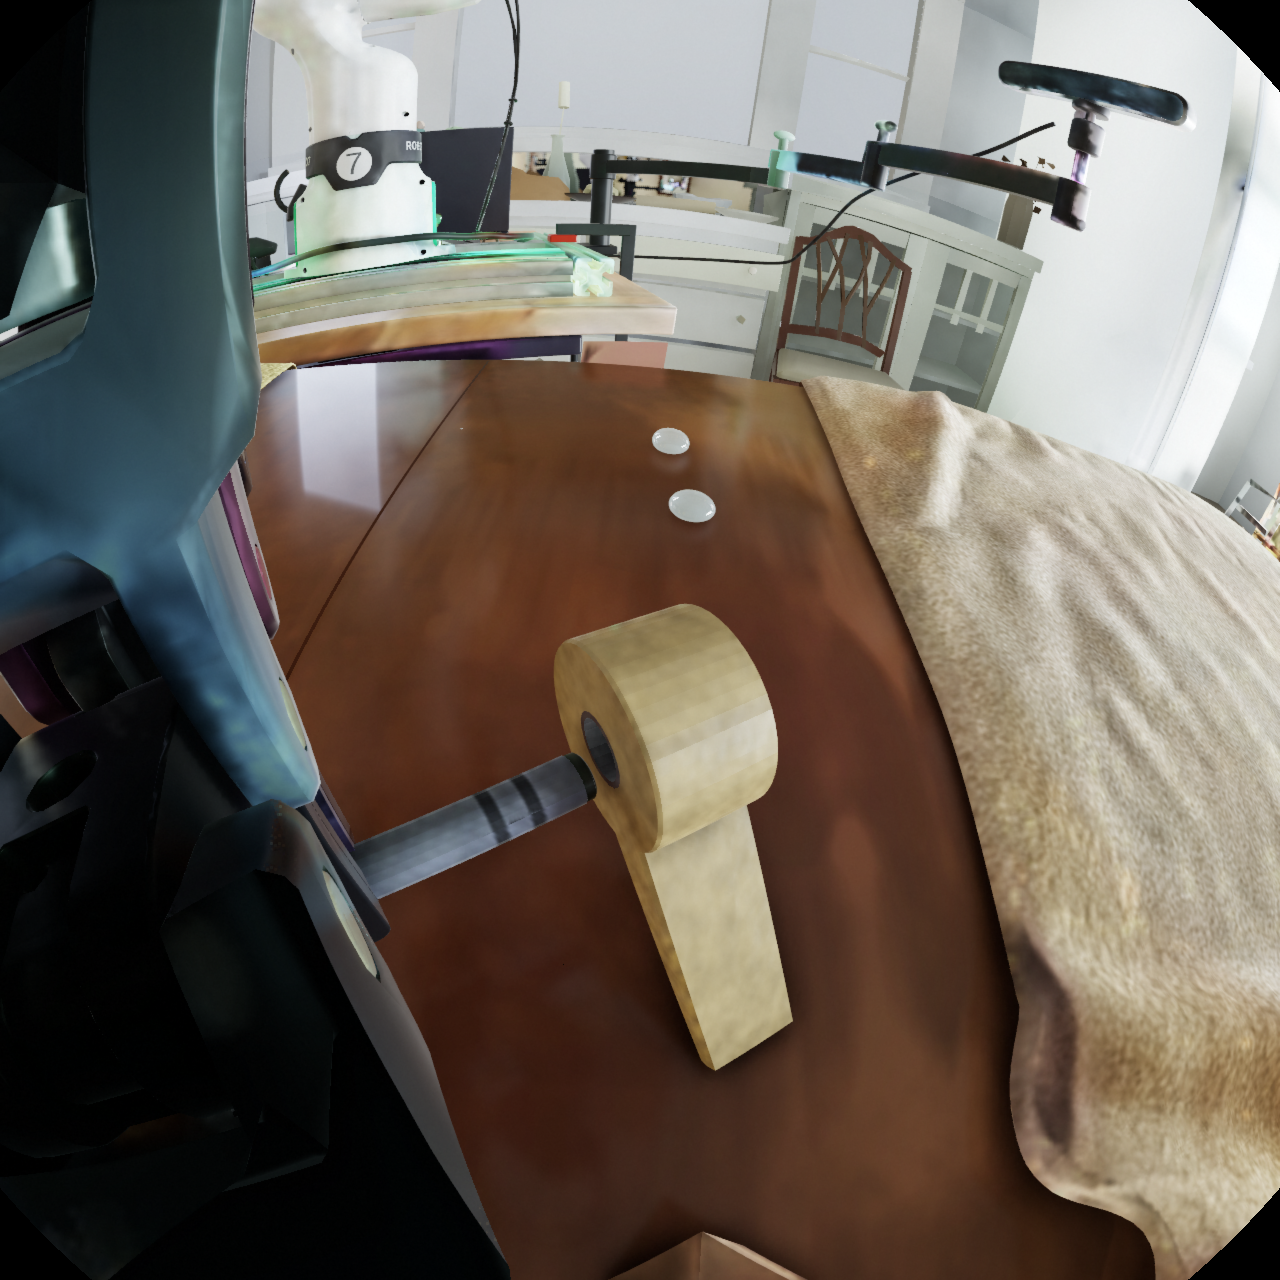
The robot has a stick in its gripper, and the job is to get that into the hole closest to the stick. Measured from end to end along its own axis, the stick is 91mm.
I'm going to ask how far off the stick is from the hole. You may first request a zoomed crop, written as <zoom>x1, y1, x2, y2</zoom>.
<zoom>410, 640, 720, 950</zoom>
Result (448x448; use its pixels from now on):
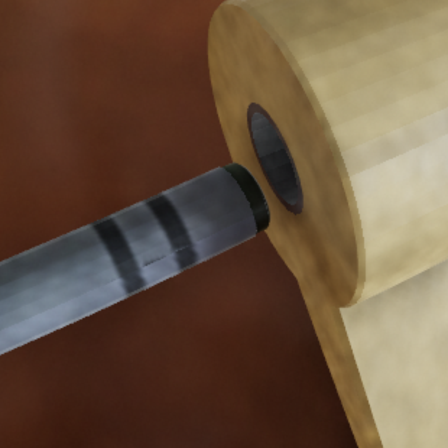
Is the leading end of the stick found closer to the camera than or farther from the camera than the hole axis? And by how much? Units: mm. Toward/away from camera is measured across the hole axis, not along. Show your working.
Leading end at [253, 193], hole at [273, 159]
Gap along the axis ≈ 3.0 mm
Pushed straight in, it lands at [279, 183]
Its miss has a component of 4.0 px farther from the camera
Scale that way ≈ 2.79 px/mm
Offset = 4.0 / 2.79 = 1.4 mm
Answer: farther, 1.4 mm
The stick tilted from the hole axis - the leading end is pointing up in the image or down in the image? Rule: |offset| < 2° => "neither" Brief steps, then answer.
Leading end at [253, 193]
20 mm back along its center line: [72, 276]
If it were straight, that would be at [66, 265]
The difference has a component of 12.0 px down in the image
At about 10.57 px/mm, that's 12.0 / 10.57 = 1.1 mm
Its back end leans asin(1.1 / 20) = 3° that way, so its leading end points up in the image
Answer: up
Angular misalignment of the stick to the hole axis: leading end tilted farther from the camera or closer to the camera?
farther
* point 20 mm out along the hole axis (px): [86, 230]
